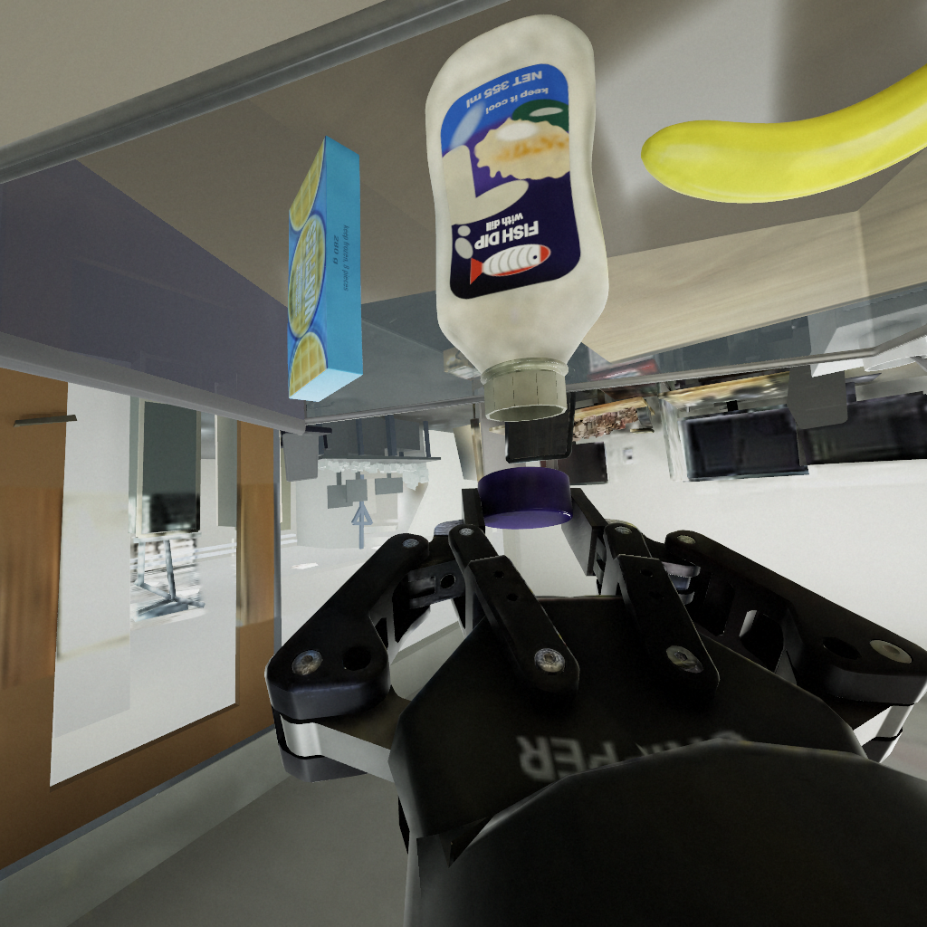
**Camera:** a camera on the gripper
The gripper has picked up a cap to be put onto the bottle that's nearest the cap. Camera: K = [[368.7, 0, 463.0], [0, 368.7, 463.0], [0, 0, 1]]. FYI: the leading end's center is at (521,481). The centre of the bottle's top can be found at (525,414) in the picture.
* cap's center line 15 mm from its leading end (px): (524,515)
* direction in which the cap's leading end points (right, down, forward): [-0.02, -0.94, 0.34]
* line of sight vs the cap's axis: 73°
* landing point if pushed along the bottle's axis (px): (517,414)
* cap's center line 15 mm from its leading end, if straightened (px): (524,515)

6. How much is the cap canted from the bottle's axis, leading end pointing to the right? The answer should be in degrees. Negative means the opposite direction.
-1

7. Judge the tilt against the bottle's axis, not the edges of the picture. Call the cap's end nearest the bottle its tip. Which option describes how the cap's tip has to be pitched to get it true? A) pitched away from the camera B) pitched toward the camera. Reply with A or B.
B

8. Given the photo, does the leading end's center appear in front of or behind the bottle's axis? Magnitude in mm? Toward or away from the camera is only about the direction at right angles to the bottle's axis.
Unclear from this view: somewhere between 8.0 mm in front and 2.0 mm behind. A closer look or another angle would help.
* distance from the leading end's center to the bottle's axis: 3.8 mm
